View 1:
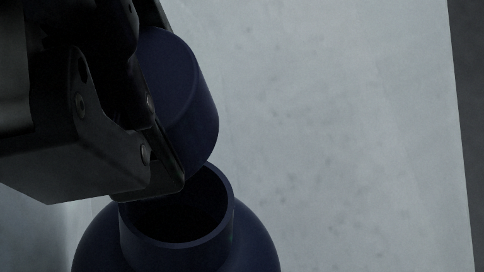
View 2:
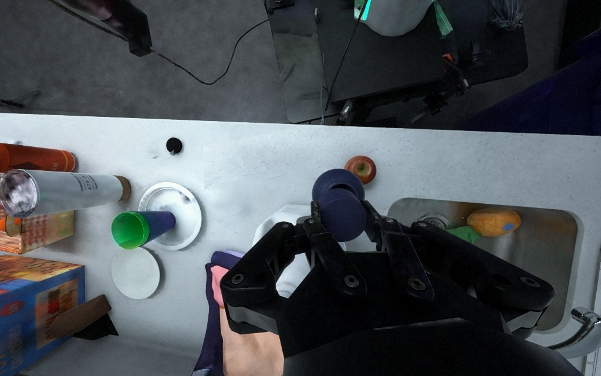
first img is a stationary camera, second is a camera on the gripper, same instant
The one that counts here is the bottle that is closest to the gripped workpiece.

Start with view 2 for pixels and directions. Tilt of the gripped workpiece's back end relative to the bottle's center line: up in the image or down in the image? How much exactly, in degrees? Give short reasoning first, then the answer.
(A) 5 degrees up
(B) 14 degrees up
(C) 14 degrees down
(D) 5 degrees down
Leading end at x=337, y=208
20 mm back along its center line: x=340, y=217
If it were straight, that would be at x=339, y=211
The difference has a component of 5.6 px down in the image
At about 1.12 px/mm, that's 5.6 / 1.12 = 5.0 mm
Its back end leans asin(5.0 / 20) = 14° that way, so its leading end points up in the image
=> C
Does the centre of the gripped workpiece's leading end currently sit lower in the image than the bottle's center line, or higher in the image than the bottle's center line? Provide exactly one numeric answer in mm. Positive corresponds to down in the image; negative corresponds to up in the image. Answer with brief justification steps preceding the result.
Leading end at x=337, y=208, bottle at x=341, y=198
Gap along the axis ≈ 24.0 mm
Pushed straight on, it lands at x=335, y=204
Its miss has a component of 6.5 px down in the image
Scale that way ≈ 0.88 px/mm
Offset = 6.5 / 0.88 = 7.4 mm
=> 7.4
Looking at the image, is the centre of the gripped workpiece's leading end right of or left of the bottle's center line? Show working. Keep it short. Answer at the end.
Leading end at x=337, y=208, bottle at x=341, y=198
Gap along the axis ≈ 24.0 mm
Pushed straight on, it lands at x=335, y=204
Its miss has a component of 6.3 px left
Scale that way ≈ 0.9 px/mm
Offset = 6.3 / 0.9 = 7.0 mm
=> Left
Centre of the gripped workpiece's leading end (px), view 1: x=151, y=134
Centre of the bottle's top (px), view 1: x=176, y=199
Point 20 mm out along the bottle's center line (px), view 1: x=176, y=161
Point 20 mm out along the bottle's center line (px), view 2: x=343, y=200
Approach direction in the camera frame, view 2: [0.12, -0.05, 0.99]
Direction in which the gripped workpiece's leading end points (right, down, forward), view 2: [0.03, -0.30, 0.95]
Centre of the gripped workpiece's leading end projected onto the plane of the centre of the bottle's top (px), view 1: x=152, y=182
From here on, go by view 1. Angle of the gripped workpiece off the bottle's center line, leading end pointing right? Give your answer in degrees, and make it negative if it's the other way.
15
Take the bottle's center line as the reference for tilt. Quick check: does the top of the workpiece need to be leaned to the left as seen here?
No.
